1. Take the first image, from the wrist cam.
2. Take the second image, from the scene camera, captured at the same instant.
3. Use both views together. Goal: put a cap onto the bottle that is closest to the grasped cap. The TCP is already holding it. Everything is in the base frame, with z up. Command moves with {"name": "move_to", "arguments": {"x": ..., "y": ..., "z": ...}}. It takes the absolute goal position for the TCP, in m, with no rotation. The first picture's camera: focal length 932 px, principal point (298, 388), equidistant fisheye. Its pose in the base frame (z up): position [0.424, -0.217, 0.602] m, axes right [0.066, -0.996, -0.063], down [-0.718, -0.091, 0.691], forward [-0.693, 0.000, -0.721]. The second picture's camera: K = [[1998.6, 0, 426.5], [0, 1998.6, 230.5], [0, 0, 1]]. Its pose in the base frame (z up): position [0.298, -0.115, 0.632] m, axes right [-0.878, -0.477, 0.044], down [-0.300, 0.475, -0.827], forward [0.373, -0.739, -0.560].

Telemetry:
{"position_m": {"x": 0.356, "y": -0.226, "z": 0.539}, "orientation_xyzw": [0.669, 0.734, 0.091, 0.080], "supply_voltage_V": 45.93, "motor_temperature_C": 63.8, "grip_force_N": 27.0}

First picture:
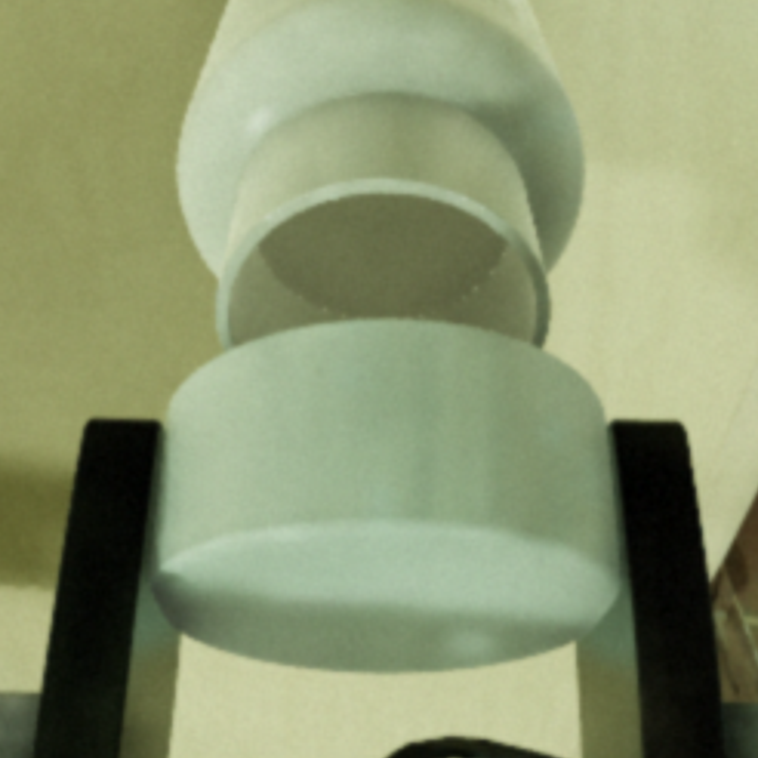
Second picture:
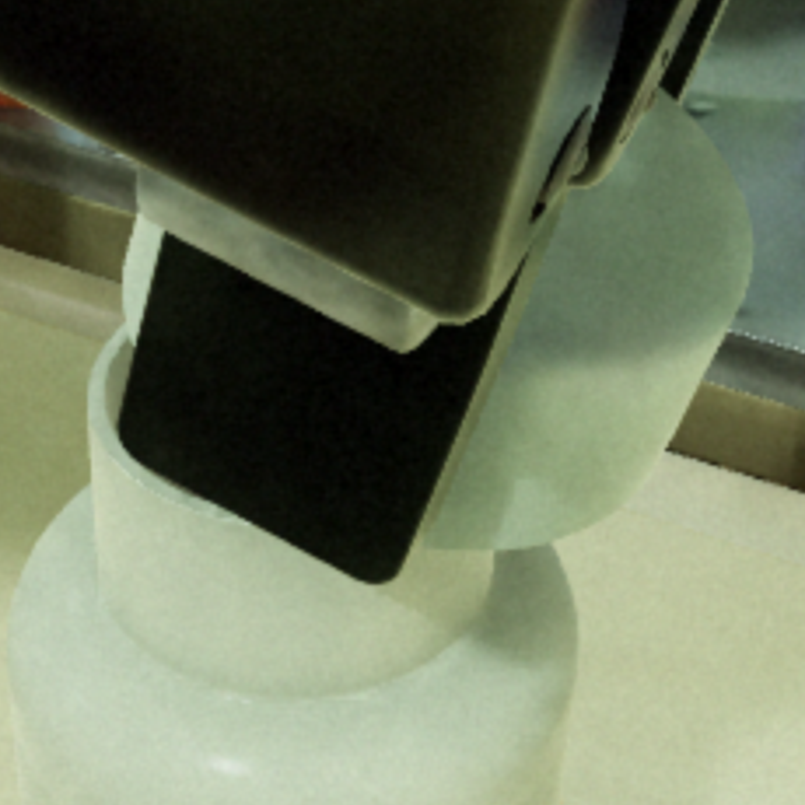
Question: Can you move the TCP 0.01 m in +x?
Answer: {"name": "move_to", "arguments": {"x": 0.366, "y": -0.226, "z": 0.539}}

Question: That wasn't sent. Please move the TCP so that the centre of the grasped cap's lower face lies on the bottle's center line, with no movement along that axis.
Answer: {"name": "move_to", "arguments": {"x": 0.365, "y": -0.225, "z": 0.539}}
